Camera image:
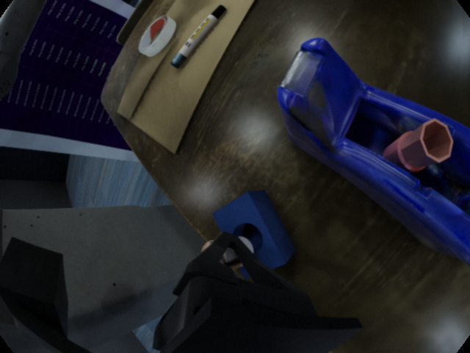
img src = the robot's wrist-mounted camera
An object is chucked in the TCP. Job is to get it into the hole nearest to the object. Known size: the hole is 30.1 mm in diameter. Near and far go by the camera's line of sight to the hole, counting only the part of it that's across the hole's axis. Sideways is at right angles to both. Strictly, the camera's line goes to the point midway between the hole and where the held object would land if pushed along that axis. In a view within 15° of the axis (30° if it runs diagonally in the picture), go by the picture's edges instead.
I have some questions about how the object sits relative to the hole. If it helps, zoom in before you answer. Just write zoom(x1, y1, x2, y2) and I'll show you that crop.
zoom(210, 200, 310, 300)
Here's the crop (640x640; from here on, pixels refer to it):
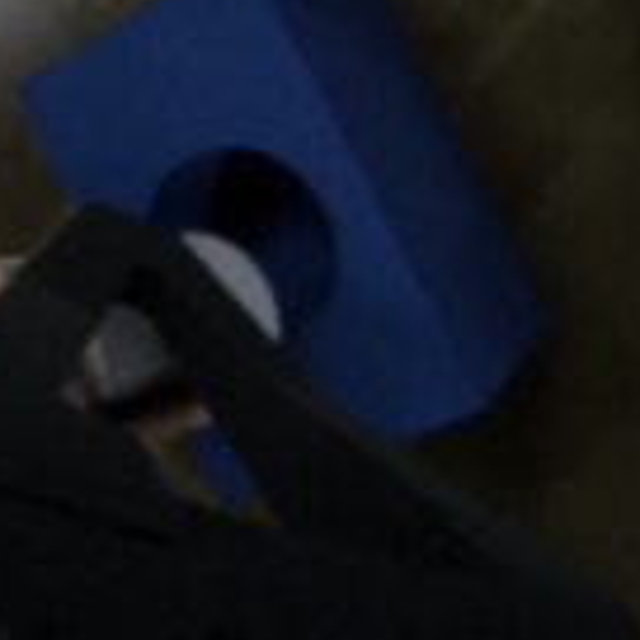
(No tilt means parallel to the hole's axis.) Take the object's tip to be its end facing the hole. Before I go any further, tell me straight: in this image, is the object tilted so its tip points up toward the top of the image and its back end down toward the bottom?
No
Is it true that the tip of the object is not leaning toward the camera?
No
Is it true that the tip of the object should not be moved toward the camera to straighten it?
Yes
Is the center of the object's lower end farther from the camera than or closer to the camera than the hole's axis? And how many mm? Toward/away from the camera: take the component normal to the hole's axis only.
farther, 5.2 mm
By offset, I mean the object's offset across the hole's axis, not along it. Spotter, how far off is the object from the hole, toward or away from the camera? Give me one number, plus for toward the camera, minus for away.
-5.2 mm
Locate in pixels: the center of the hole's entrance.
(237, 251)
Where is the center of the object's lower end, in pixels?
(201, 325)
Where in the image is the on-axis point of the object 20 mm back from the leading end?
(104, 350)
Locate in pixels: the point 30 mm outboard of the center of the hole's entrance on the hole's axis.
(126, 310)
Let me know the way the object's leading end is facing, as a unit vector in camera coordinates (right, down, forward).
[0.61, 0.14, 0.78]
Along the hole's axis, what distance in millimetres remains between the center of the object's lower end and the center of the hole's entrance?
9.7 mm
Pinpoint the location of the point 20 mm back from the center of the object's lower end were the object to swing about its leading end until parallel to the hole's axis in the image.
(124, 371)
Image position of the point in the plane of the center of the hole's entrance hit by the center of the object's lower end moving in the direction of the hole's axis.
(233, 305)
